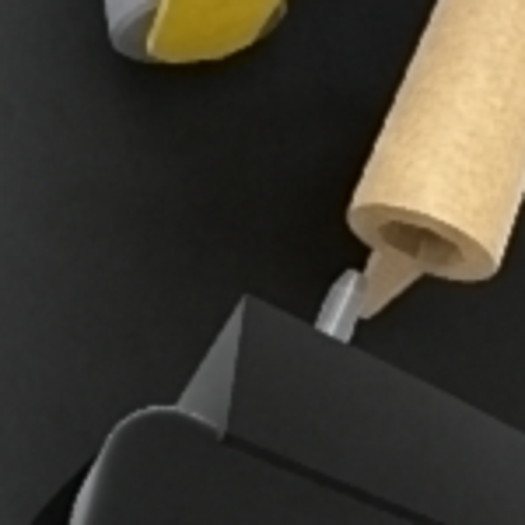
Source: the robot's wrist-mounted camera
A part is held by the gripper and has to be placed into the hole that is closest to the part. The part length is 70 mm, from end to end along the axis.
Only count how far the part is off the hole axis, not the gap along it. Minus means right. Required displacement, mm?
-8.1 mm
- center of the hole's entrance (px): x=421, y=244
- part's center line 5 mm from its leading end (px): x=346, y=300
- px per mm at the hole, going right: 5.8
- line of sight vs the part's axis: 78°
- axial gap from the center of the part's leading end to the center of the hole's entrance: 9.0 mm
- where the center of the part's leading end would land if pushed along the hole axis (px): x=377, y=227
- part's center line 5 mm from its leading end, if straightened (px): x=347, y=300
